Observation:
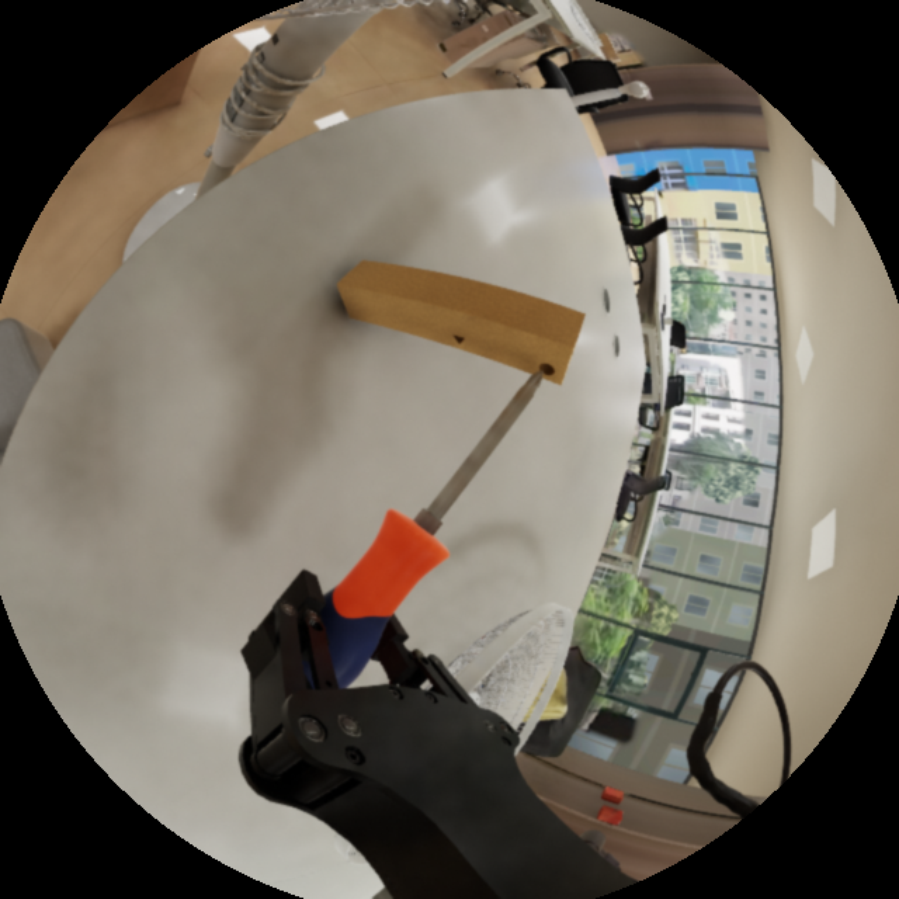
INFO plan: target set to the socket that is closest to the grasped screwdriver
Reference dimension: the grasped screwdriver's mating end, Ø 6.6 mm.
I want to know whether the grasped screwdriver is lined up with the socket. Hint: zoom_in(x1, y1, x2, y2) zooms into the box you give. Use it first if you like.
zoom_in(460, 310, 610, 460)
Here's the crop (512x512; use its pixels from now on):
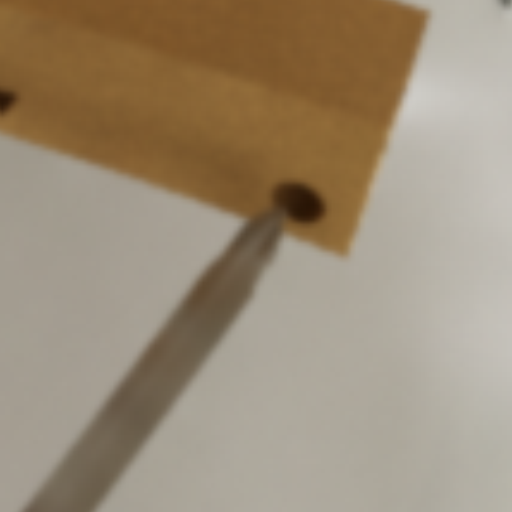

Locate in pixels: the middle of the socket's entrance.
(298, 202)

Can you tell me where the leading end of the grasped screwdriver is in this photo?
(281, 210)

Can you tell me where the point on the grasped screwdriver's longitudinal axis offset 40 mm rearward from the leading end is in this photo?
(102, 454)

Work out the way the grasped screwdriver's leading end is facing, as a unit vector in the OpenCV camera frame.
[0.61, -0.77, 0.18]

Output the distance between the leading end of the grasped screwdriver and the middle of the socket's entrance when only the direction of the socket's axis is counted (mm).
4.1 mm

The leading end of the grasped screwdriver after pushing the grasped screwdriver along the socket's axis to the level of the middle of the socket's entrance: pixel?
(291, 188)

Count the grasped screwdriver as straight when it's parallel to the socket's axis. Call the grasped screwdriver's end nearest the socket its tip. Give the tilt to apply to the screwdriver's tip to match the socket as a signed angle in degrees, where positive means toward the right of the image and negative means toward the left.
-11°

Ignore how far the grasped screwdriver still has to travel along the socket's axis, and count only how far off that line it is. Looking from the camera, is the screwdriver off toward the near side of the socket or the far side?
Near side

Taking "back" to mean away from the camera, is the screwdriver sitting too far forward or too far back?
too far forward

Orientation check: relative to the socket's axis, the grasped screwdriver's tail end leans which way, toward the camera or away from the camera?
away

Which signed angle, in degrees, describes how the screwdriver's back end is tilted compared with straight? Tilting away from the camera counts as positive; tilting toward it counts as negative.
+8°
